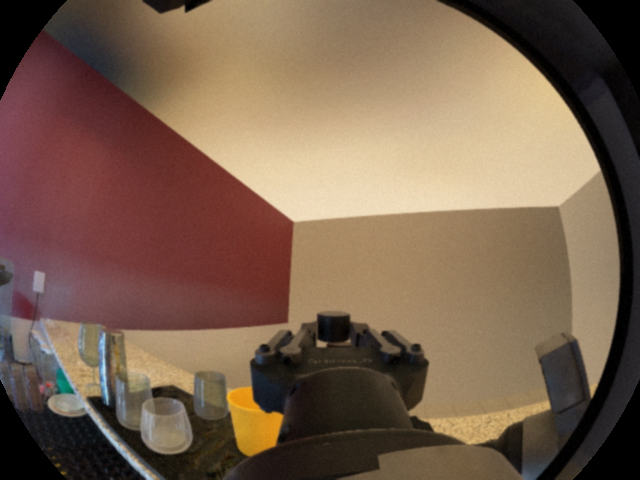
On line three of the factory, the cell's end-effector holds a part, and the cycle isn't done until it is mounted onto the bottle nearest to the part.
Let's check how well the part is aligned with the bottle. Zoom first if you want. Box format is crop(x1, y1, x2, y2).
crop(270, 280, 370, 380)
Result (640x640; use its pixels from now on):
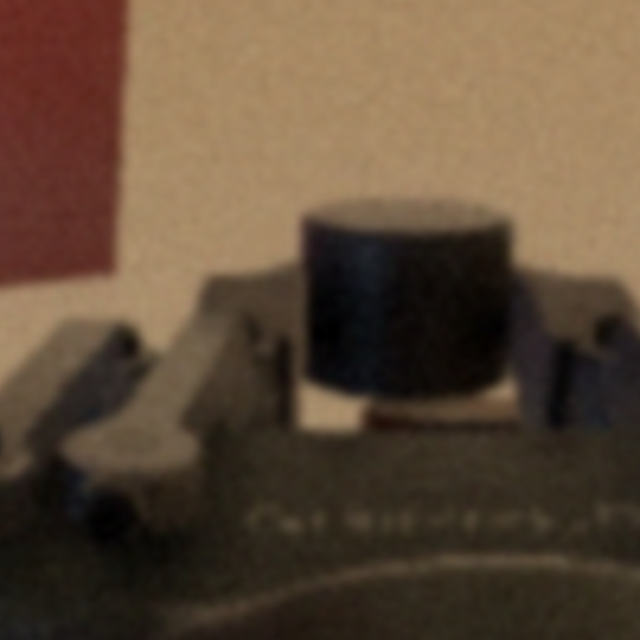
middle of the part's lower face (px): [404, 371]
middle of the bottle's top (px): [454, 407]
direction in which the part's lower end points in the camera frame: [-0.02, 0.99, -0.13]
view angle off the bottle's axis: 81 degrees
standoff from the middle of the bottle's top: 6.0 mm
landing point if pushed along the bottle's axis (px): [402, 411]
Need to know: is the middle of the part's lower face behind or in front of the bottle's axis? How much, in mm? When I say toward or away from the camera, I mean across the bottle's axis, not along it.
Unclear from this view: probably between 10.0 mm in front and 15.0 mm behind. A closer look or another angle would help.
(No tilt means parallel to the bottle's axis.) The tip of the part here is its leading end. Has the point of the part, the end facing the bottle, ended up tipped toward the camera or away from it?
Away from it
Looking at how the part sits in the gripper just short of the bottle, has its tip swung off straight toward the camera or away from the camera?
Its tip has swung 8° away from the camera.
